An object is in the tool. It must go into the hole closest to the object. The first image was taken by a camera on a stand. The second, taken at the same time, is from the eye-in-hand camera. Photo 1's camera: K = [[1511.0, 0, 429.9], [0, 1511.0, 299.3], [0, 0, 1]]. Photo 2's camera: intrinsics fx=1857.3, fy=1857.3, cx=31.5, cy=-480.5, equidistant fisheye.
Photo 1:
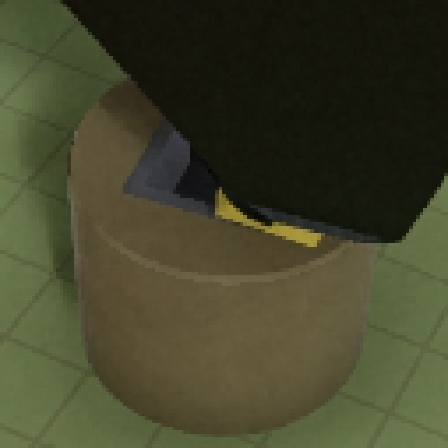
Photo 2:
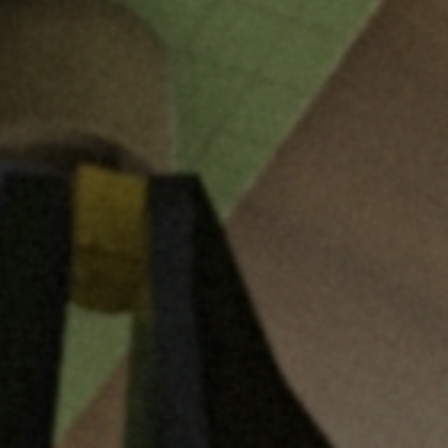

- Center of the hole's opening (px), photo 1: [229, 158]
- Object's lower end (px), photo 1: [285, 197]
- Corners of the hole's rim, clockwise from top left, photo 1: [191, 100], [312, 133], [270, 221], [142, 185]
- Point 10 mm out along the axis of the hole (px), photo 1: [232, 61]
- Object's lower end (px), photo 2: [107, 203]
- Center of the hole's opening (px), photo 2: [43, 219]
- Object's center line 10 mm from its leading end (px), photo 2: [104, 282]
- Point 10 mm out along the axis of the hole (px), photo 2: [39, 297]
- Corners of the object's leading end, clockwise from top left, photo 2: [80, 163], [162, 185], [132, 240], [52, 219]
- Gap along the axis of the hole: 2 mm
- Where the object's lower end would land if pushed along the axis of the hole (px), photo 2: [107, 186]
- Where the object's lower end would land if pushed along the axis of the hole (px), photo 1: [283, 216]
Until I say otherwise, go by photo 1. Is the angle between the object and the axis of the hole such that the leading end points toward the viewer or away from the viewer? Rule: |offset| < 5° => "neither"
neither
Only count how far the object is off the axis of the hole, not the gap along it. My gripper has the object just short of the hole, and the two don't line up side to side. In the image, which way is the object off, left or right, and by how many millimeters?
Right, 4 mm
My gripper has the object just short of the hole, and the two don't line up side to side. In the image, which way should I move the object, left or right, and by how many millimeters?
Left, 4 mm
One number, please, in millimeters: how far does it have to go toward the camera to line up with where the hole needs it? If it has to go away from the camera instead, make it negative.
-6 mm
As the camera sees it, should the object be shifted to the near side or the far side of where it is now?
the far side
